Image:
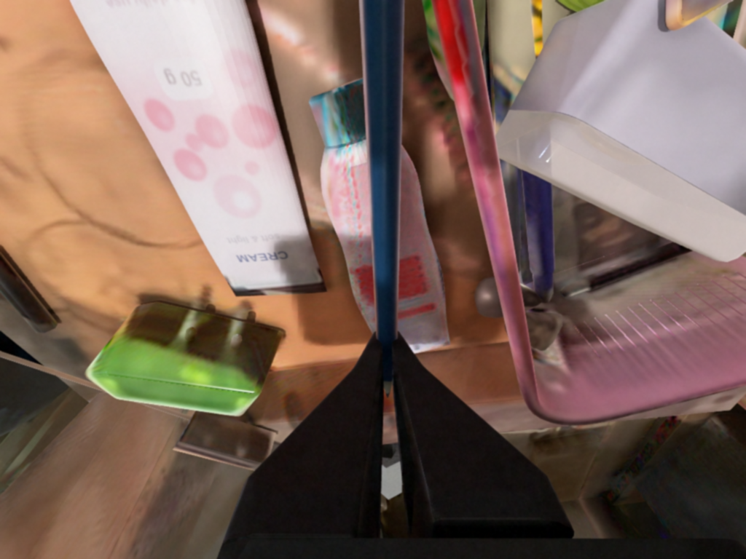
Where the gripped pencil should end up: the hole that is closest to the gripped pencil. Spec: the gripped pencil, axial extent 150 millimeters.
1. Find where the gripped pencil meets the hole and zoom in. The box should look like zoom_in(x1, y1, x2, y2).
zoom_in(350, 330, 510, 490)
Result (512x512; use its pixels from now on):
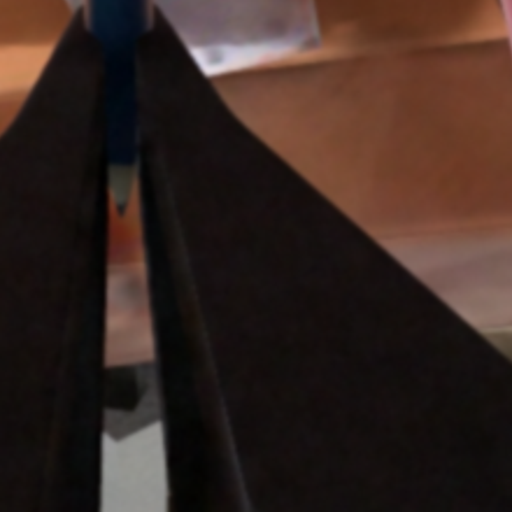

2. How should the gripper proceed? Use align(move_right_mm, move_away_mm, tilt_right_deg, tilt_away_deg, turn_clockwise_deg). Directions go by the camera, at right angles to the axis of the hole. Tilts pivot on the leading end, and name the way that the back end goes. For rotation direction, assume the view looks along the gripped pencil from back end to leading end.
align(-1.7, 1.6, -1, 5, 0)
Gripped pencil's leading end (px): (121, 215)
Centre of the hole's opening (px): (121, 384)
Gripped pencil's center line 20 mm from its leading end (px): (120, 137)
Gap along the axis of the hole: 54.3 mm
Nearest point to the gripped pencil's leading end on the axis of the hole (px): (109, 205)
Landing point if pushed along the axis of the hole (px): (130, 394)
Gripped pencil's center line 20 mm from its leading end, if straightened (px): (117, 126)
